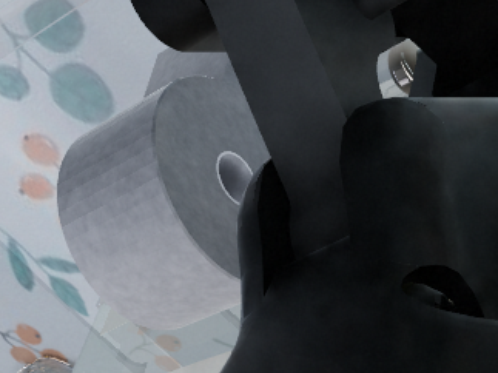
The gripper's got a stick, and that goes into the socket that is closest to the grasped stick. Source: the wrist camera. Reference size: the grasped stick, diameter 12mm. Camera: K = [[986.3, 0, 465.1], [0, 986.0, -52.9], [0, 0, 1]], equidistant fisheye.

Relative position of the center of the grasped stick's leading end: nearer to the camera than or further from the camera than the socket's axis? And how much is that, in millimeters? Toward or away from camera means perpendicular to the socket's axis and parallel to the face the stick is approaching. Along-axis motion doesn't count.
0 mm

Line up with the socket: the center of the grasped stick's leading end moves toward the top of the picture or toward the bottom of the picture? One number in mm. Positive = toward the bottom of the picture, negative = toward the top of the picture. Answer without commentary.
4

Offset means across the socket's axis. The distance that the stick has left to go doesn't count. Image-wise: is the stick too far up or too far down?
Too far up

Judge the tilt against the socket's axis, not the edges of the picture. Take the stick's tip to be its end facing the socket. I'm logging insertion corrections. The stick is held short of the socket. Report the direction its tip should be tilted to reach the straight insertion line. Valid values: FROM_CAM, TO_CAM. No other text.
TO_CAM

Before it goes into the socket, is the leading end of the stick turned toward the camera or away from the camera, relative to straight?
away

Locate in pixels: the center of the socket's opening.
x=237, y=178

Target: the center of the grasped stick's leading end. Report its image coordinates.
x=401, y=72

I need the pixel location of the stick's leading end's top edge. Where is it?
x=389, y=47

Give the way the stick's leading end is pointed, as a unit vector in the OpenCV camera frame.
[-0.81, 0.44, 0.39]

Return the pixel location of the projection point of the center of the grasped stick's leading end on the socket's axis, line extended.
x=411, y=90

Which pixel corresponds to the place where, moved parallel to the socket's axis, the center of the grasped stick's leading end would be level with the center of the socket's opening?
x=228, y=163

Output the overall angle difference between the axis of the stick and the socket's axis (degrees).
7
